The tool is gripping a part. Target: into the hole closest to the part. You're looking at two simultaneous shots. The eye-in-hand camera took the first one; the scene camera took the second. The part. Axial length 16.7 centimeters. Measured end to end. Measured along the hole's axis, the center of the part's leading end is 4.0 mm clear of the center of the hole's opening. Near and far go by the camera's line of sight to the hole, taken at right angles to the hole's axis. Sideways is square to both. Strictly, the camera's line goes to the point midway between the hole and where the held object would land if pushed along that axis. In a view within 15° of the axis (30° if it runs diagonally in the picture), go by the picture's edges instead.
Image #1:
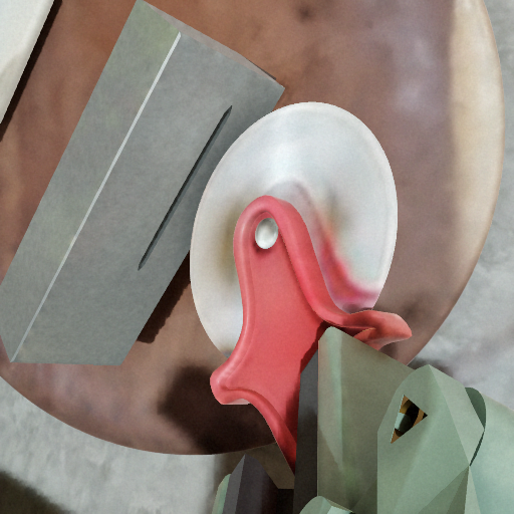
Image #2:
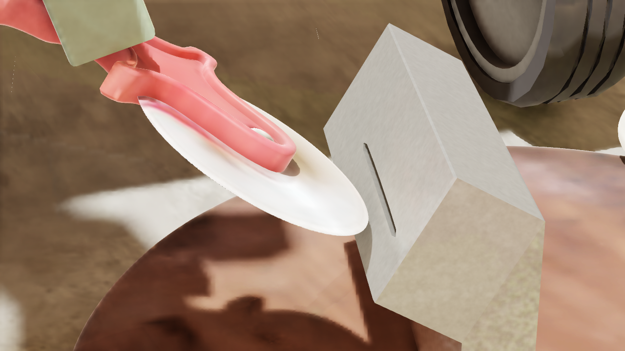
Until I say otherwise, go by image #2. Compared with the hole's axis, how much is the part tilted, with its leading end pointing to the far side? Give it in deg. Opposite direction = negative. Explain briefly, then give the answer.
Leading end at (367, 211)
50 mm back along its center line: (207, 124)
If it were straight, that would be at (204, 133)
The difference has a component of 1.2 px to the far side
At about 0.91 px/mm, that's 1.2 / 0.91 = 1.3 mm
Its back end leans asin(1.3 / 50) = 1° that way, so its leading end points to the near side
=> -1
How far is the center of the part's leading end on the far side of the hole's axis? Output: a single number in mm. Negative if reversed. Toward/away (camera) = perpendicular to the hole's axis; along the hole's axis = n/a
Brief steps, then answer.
Image #2: leading end at (367, 211), hole at (378, 186)
Image #1: leading end at (217, 164), hole at (181, 192)
Let g be the gap along the axis, d the offset away from image #2's camera, and s the offset downward in image #2
s ≈ 7.5 mm
In image #2 it looks -0.1 mm out along the axis: 0.94 g + 0.34 d = -0.1
In image #1 it looks 13.3 mm across the axis (right is positive): -0.69 d + 0.72 s = 13.3
Solving: g = 4.0 mm, d = -11.4 mm
=> -11.4
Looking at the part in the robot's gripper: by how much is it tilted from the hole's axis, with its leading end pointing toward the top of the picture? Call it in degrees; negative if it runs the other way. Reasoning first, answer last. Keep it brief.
Leading end at (367, 211)
50 mm back along its center line: (207, 124)
If it were straight, that would be at (204, 133)
The difference has a component of 9.0 px toward the top of the picture
At about 3.84 px/mm, that's 9.0 / 3.84 = 2.3 mm
Its back end leans asin(2.3 / 50) = 3° that way, so its leading end points toward the bottom of the picture
=> -3
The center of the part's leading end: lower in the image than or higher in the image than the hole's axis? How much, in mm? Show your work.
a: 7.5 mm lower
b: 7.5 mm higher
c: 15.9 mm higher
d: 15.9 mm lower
Leading end at (367, 211), hole at (378, 186)
Gap along the axis ≈ 4.0 mm
Pushed straight in, it lands at (379, 217)
Its miss has a component of 27.5 px toward the bottom of the picture
Scale that way ≈ 3.66 px/mm
Offset = 27.5 / 3.66 = 7.5 mm
=> a
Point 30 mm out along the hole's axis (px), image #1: (230, 250)
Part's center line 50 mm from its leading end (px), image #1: (306, 271)
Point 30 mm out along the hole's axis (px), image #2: (285, 141)
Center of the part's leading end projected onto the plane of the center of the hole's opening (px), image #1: (211, 158)
